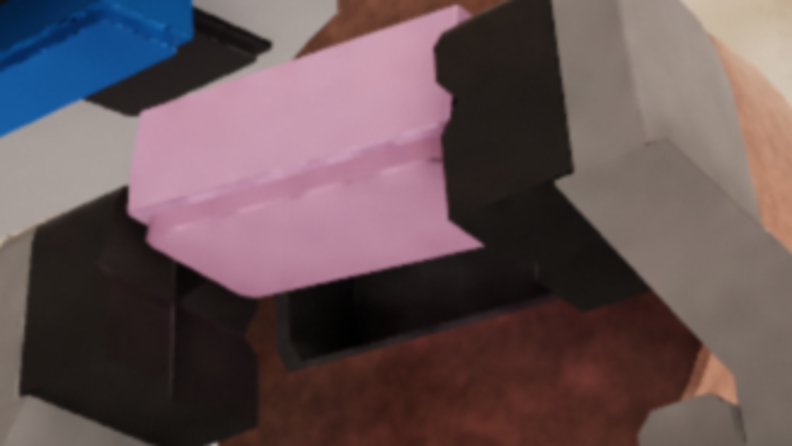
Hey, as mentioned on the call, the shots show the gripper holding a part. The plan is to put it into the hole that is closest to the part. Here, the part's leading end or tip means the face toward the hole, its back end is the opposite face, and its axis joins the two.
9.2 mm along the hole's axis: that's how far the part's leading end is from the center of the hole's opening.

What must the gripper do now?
Tilt the part's back end 10° toward the bottom of the picture, pivoting on its leading end. Turn it 2° counterclockwise, as seen from its back end. Shift the part 3.1 mm toward the bottom of the picture and 4.0 mm to the far side. Then slide it straight in.

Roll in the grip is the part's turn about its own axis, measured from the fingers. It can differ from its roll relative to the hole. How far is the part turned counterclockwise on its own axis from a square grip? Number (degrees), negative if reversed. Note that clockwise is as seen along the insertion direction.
-9
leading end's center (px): (400, 210)
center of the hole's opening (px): (424, 256)
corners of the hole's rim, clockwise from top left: (287, 235), (573, 135), (589, 283), (290, 364)
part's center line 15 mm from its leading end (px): (285, 132)
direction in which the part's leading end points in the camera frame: [0.60, 0.42, 0.69]
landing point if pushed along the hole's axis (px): (467, 235)
